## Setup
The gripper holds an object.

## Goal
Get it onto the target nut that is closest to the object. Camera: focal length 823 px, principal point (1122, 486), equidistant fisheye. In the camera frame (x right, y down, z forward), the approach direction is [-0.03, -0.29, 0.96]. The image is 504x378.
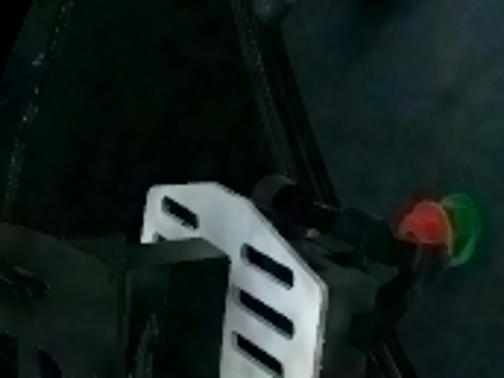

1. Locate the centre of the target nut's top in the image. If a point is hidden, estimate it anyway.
(438, 231)
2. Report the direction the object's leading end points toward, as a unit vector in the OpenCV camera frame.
[0.08, -0.46, 0.88]
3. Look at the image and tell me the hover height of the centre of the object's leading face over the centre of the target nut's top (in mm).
6.1
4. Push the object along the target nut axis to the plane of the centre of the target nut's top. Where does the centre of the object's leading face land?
(440, 237)
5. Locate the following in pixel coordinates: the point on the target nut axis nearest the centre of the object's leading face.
(429, 231)
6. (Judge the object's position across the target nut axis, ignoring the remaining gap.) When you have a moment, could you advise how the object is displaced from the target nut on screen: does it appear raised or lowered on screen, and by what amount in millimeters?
Lowered, 2.9 mm
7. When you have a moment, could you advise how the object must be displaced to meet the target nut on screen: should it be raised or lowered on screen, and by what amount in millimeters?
Raised, 2.9 mm
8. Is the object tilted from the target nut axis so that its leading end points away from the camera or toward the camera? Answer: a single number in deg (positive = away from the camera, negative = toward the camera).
-4.7
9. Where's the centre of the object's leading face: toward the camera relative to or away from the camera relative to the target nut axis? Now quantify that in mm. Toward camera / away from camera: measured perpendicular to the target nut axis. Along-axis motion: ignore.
1.4 mm toward
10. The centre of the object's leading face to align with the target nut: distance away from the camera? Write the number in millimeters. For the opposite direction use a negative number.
1.4
